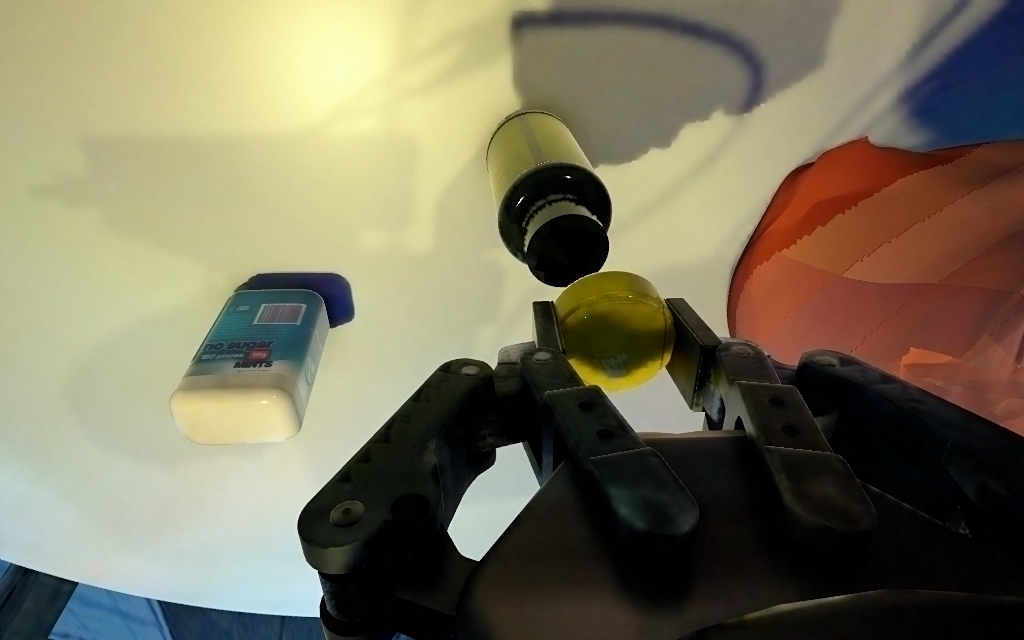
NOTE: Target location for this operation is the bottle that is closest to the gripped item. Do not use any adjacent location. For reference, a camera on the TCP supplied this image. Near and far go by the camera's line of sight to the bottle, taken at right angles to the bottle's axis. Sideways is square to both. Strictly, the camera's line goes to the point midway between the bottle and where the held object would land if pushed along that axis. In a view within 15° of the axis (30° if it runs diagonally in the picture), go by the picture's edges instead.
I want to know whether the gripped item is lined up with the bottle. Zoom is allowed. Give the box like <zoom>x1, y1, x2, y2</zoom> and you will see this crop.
<zoom>480, 200, 700, 420</zoom>
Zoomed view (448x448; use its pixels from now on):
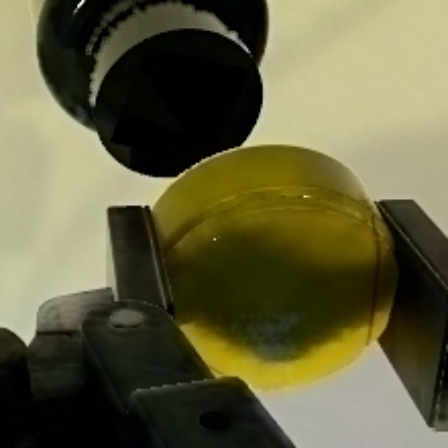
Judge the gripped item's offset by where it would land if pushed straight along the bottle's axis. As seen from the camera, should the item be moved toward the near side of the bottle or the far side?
near
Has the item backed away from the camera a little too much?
Yes
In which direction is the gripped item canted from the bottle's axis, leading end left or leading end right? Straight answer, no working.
Right
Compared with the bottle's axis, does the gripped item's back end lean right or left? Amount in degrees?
4.4° left
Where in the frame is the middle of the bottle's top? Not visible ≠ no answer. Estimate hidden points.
(178, 106)
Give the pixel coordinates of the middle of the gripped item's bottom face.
(256, 240)
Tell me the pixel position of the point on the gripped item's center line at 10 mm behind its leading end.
(267, 280)
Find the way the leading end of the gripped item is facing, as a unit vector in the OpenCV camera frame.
[-0.03, -0.64, 0.77]
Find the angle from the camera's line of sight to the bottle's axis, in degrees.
32.8
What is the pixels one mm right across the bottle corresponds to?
5.3
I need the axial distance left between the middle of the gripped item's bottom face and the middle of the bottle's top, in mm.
33.0
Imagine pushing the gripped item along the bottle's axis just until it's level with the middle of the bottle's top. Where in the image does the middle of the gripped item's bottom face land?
(213, 137)
